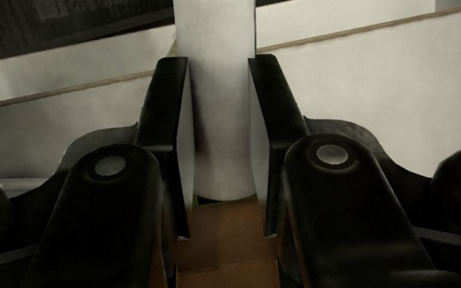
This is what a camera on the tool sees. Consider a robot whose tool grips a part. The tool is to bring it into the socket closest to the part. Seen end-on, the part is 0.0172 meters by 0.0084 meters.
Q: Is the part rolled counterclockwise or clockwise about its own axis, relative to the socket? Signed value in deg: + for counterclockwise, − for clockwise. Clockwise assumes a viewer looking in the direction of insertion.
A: -10
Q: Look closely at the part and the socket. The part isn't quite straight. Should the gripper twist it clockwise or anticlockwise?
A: anticlockwise
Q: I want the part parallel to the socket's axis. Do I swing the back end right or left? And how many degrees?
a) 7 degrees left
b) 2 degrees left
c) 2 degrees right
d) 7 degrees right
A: a
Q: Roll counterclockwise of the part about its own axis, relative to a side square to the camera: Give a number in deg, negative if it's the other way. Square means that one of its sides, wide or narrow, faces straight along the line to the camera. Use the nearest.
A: -8
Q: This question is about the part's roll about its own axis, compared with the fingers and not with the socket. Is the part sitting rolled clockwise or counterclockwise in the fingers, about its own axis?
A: Clockwise
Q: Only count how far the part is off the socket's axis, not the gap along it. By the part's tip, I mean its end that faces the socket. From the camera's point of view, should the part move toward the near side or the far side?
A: Toward the far side.
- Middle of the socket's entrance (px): [226, 192]
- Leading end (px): [226, 198]
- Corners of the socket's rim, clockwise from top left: [195, 189], [255, 179], [260, 194], [194, 206]
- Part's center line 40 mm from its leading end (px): [219, 44]
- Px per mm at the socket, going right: 3.5
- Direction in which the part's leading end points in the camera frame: [0.04, 0.93, 0.35]
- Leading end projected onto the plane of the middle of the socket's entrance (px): [228, 205]
